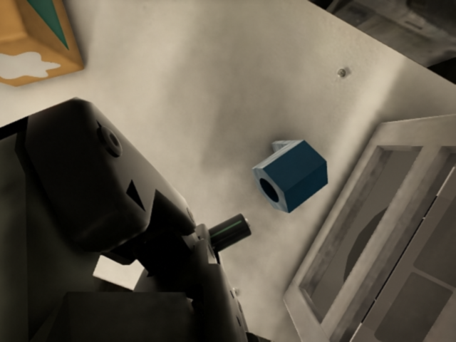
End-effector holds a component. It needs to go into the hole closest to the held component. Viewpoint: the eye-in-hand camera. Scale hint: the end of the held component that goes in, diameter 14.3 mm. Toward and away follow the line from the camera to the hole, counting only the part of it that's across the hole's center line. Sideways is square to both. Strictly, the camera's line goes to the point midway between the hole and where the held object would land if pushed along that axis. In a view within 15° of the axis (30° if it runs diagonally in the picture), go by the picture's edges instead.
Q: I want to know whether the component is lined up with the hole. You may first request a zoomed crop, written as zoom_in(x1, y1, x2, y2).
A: zoom_in(180, 160, 320, 300)
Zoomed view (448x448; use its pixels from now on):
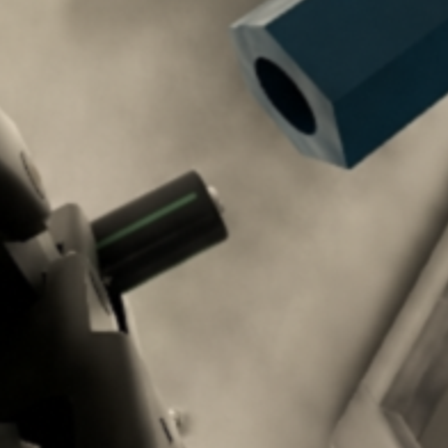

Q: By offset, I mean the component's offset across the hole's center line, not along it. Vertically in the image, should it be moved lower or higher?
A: Higher

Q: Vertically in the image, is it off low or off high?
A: Low

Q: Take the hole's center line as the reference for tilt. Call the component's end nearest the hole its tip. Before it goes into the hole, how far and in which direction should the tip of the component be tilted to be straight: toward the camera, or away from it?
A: 8° away from the camera

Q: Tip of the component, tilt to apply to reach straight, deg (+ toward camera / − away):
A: -8°

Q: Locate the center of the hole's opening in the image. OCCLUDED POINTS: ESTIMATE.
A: x=284, y=96

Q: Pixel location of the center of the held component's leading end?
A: x=218, y=198

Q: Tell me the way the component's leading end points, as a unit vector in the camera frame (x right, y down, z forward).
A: [0.90, -0.44, 0.07]

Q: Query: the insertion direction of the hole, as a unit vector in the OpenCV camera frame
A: [0.81, -0.53, 0.23]

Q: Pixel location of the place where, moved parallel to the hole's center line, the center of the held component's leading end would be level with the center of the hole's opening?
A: x=310, y=130

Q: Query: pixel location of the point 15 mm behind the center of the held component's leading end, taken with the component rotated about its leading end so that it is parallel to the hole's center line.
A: x=152, y=247
